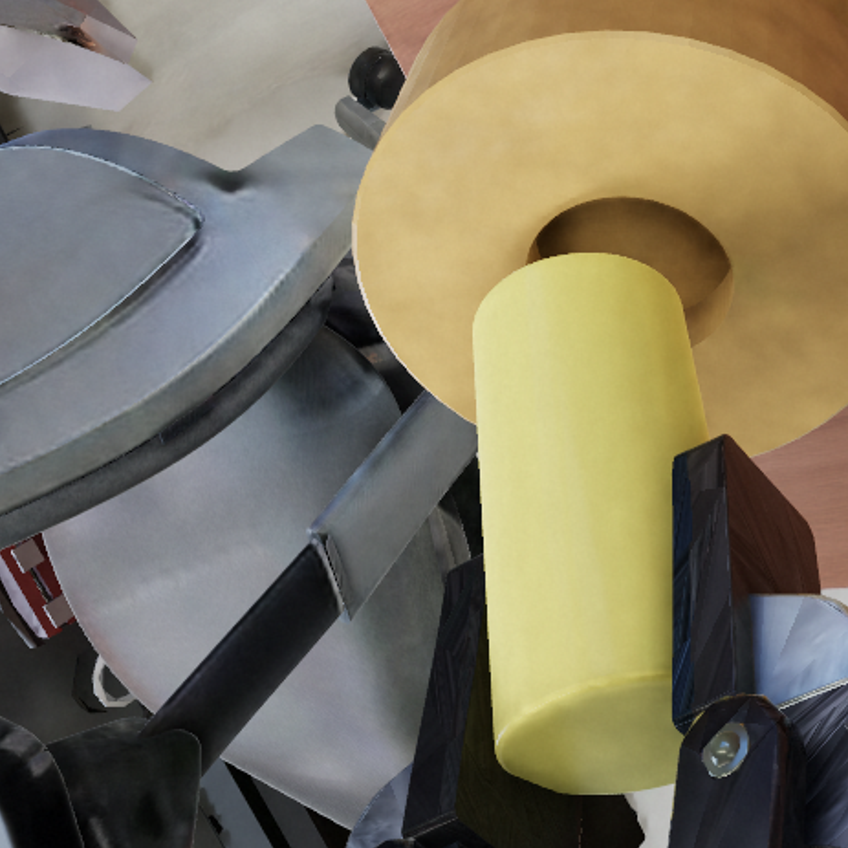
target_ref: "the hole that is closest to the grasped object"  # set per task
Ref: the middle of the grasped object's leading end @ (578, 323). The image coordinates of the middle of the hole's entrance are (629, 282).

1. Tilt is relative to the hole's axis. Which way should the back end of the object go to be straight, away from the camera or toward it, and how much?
Toward the camera, 7 degrees.
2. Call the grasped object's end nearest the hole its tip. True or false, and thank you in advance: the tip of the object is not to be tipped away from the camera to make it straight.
False
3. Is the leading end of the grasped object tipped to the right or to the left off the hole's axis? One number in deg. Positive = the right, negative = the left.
-13
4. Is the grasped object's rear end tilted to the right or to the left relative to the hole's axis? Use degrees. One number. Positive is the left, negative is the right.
-13
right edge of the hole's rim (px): (732, 298)
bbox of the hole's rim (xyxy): [525, 196, 734, 359]
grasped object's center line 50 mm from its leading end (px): (621, 654)
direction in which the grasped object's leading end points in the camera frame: [-0.14, -0.70, 0.70]
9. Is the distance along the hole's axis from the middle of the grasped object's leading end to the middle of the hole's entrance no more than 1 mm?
no
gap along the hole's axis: 10.1 mm
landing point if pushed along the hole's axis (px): (586, 278)
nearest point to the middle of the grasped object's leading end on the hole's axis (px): (622, 327)
